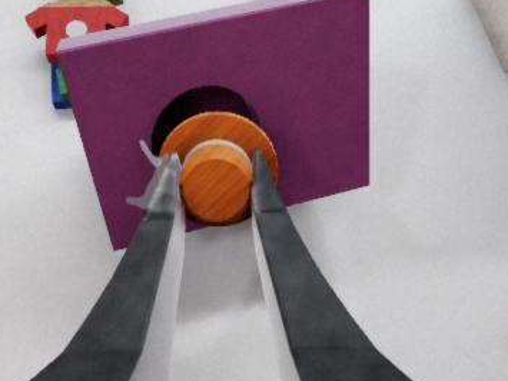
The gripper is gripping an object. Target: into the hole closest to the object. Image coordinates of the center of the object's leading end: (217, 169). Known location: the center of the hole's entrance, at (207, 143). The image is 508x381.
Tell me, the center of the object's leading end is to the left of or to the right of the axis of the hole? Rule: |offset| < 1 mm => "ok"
ok
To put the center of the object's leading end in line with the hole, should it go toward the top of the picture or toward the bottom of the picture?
up
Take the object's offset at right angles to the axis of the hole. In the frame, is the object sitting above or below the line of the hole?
Below
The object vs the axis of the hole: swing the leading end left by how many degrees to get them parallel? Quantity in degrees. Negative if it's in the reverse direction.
16
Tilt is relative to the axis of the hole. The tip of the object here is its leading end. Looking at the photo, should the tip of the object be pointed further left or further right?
It should be pointed further left.
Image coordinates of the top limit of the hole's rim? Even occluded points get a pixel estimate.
(208, 85)
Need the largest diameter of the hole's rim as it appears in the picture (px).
114 px
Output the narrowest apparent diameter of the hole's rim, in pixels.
105 px
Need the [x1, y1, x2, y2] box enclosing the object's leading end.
[158, 111, 277, 222]
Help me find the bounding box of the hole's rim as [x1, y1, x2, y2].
[151, 85, 261, 194]
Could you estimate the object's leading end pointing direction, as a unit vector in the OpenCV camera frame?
[0.06, -0.40, 0.92]
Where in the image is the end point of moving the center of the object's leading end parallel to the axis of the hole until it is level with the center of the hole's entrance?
(207, 155)
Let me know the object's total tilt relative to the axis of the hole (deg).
16 degrees
